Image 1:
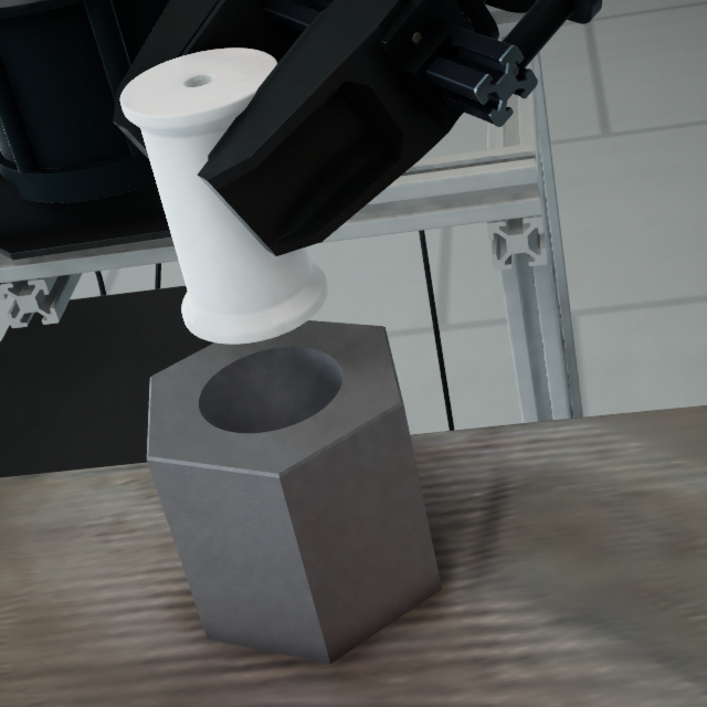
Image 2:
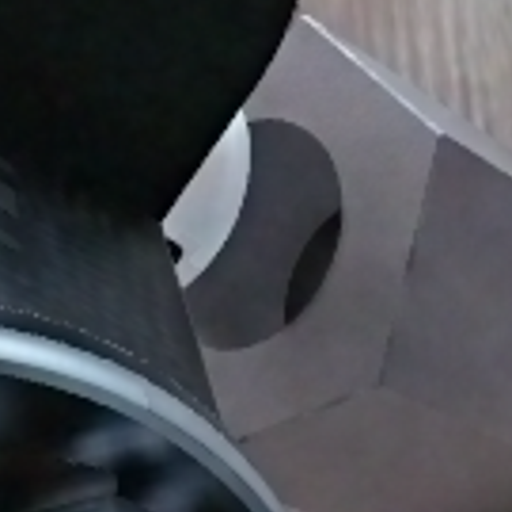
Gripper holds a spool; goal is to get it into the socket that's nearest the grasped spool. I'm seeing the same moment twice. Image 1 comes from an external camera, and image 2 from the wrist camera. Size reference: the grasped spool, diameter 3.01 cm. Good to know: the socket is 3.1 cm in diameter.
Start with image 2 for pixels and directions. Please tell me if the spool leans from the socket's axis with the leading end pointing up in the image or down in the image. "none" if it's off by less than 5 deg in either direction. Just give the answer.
none

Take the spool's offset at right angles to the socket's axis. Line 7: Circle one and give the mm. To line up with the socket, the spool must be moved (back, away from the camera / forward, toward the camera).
Back, away from the camera, 2.3 mm

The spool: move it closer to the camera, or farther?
Farther

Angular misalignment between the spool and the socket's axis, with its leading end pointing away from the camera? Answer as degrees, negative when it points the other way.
0
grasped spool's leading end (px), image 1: (256, 302)
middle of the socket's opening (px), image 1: (270, 388)
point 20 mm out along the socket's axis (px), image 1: (249, 308)
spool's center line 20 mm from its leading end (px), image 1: (234, 217)
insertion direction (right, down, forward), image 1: [0.19, 0.82, 0.53]
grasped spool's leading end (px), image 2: (154, 185)
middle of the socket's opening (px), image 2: (243, 231)
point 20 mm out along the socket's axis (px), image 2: (141, 179)
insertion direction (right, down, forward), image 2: [0.70, 0.40, 0.59]
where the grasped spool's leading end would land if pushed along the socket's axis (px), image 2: (255, 236)
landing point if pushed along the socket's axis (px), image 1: (277, 382)

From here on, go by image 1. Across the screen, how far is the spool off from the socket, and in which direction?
1.7 mm to the right

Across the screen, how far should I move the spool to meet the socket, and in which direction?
1.7 mm to the left
